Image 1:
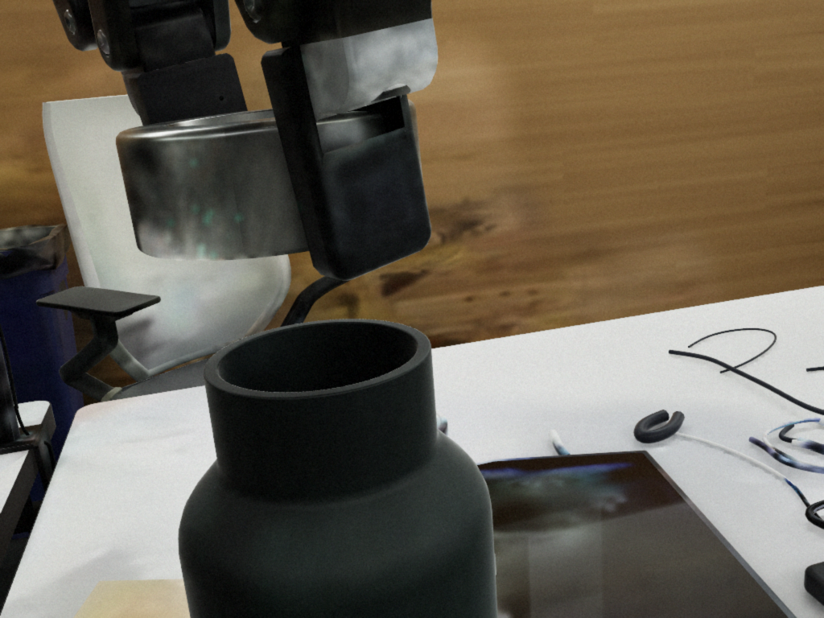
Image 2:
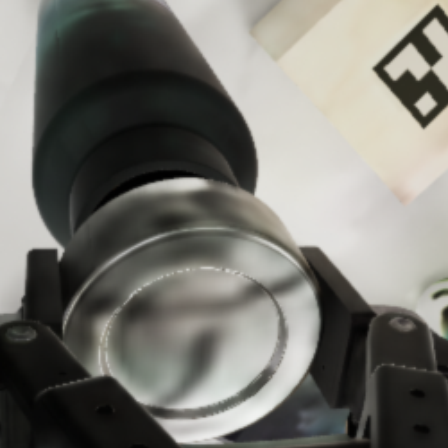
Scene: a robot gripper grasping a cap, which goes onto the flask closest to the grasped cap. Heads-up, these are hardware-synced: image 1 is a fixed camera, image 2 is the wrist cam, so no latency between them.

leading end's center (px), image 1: (284, 225)
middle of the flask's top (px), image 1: (318, 352)
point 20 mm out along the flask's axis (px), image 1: (307, 262)
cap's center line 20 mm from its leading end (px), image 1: (269, 123)
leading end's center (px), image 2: (177, 290)
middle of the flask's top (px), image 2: (164, 243)
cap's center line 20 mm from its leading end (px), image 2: (193, 344)
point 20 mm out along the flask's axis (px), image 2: (176, 286)
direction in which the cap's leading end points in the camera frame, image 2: [-0.07, -0.51, 0.86]
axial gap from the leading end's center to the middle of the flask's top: 28.7 mm
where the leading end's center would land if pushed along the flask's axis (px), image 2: (160, 227)
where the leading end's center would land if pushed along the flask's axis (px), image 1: (301, 360)
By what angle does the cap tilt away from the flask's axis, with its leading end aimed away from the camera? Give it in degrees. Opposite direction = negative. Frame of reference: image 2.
1
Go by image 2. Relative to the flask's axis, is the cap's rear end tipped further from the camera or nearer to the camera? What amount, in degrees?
nearer, 1°
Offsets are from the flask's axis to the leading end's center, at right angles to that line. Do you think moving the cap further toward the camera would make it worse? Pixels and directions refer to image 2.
Yes
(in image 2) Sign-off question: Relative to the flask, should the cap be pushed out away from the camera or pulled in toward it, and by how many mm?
Out away from the camera, 5.2 mm
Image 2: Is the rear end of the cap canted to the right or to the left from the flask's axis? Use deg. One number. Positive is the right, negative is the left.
1
